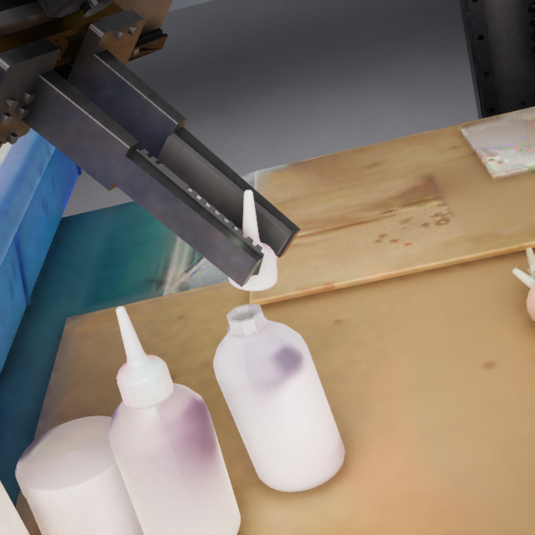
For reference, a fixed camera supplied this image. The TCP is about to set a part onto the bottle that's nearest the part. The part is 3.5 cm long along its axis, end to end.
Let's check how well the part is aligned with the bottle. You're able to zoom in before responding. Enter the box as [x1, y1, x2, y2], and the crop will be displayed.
[130, 170, 370, 410]
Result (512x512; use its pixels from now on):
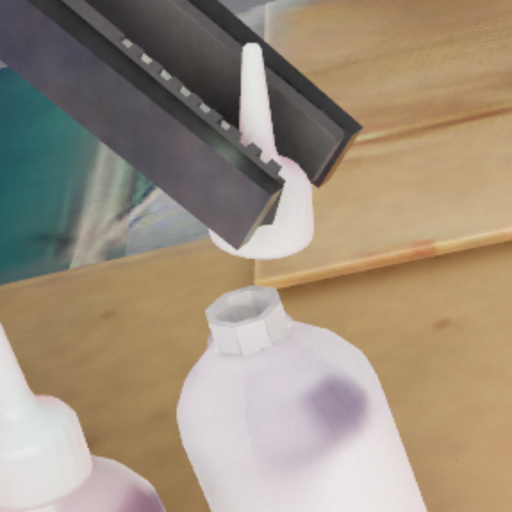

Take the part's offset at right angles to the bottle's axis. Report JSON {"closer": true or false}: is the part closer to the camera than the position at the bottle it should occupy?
{"closer": false}

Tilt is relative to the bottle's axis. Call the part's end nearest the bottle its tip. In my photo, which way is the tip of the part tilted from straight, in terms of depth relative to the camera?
Away from the camera

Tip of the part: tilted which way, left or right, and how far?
11° to the left

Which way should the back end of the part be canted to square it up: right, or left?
It should be canted left.

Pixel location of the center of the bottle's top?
(243, 305)

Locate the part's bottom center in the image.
(262, 235)

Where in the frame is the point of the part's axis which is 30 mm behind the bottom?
(255, 72)

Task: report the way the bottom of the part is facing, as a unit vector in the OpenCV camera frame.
[0.03, 0.83, 0.56]

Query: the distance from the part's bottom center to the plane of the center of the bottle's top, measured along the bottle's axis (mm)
8.7 mm

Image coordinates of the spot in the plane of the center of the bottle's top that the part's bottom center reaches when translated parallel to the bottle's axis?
(275, 282)
